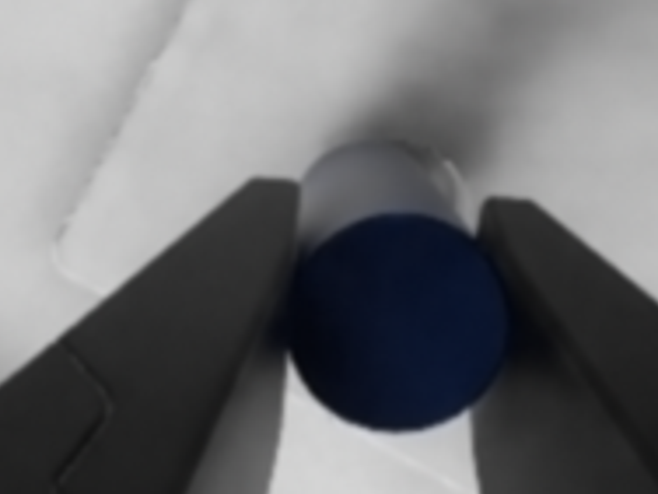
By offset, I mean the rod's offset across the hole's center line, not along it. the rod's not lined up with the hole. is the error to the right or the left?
to the left

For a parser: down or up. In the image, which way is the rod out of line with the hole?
up

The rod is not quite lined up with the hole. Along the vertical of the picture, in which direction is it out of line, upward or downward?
Upward
